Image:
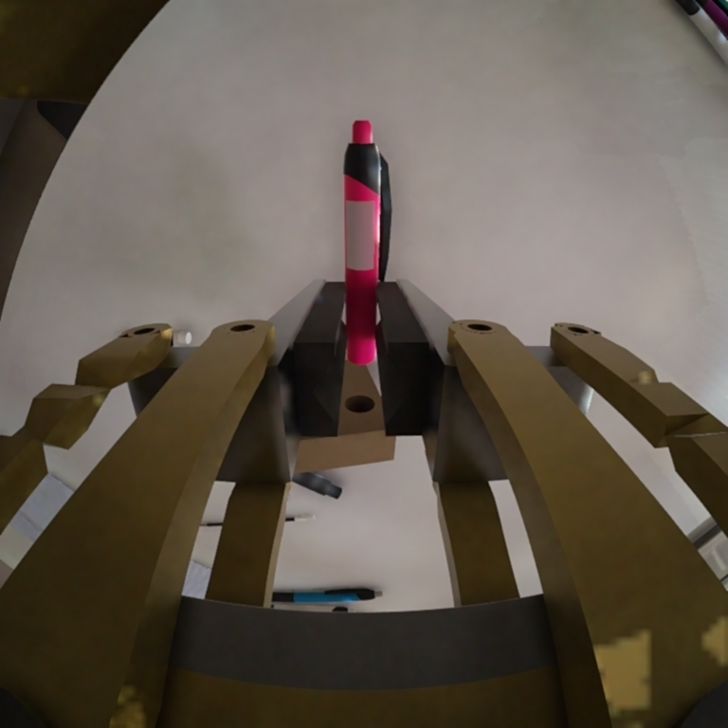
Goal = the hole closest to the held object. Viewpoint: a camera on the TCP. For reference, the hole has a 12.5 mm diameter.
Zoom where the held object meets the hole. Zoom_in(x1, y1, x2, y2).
zoom_in(240, 220, 480, 460)
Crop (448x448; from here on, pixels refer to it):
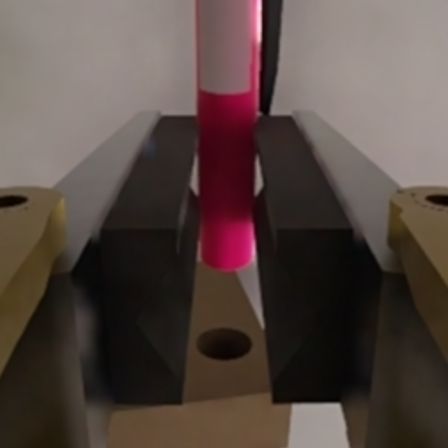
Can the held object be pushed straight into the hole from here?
No. Tilt the held object's rear end 6.8° farther from the camera, pivoting on its leading end. Then push it straight in.
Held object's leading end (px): (226, 254)
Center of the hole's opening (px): (224, 343)
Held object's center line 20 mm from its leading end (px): (226, 166)
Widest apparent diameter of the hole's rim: 57 px
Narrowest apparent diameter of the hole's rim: 33 px
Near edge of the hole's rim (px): (223, 360)
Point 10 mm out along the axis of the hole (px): (224, 305)
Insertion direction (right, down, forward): [-0.02, 0.87, 0.49]
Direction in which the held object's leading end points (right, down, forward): [-0.01, 0.81, 0.59]
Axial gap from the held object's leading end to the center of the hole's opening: 2.23 cm
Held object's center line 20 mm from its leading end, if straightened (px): (228, 161)
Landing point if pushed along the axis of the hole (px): (224, 344)
